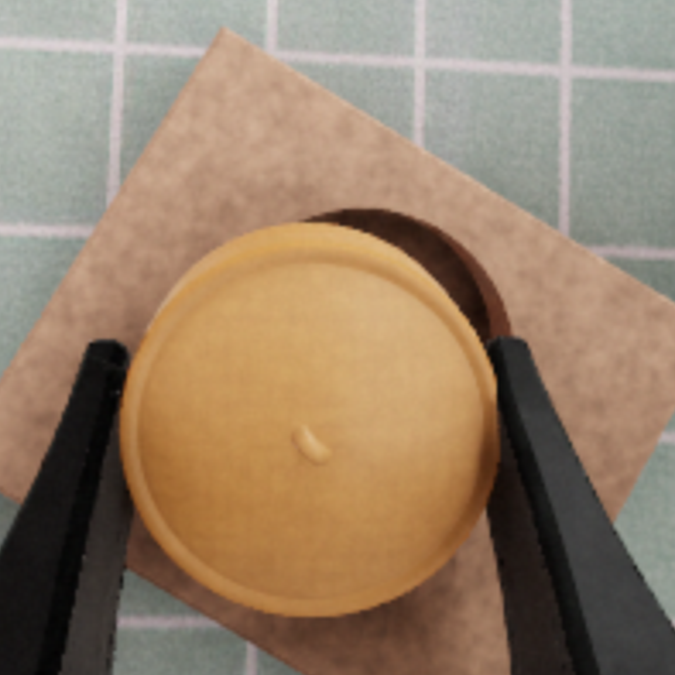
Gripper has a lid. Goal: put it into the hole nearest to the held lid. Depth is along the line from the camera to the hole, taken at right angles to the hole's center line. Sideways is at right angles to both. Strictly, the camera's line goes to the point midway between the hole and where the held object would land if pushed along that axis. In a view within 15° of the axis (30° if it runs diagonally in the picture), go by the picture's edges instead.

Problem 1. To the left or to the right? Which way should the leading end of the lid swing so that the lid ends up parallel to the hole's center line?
left
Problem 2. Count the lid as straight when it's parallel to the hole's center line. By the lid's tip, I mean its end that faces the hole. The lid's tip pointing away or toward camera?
toward
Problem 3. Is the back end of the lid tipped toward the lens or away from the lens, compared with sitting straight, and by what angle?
Away from the lens, 5°
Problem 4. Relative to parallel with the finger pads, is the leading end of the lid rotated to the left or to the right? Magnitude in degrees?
left, 1 degree
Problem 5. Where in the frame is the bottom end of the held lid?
[306, 389]
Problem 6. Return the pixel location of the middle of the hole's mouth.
[363, 363]
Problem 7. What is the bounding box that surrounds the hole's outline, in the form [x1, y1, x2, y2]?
[208, 207, 515, 522]
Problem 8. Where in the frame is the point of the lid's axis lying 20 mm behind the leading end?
[311, 441]
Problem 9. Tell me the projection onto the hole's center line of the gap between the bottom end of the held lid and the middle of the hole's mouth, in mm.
14.6 mm
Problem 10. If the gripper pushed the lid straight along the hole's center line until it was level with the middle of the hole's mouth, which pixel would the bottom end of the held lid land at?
[300, 368]
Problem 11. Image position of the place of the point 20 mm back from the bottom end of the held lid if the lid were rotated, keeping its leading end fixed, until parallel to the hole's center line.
[318, 425]
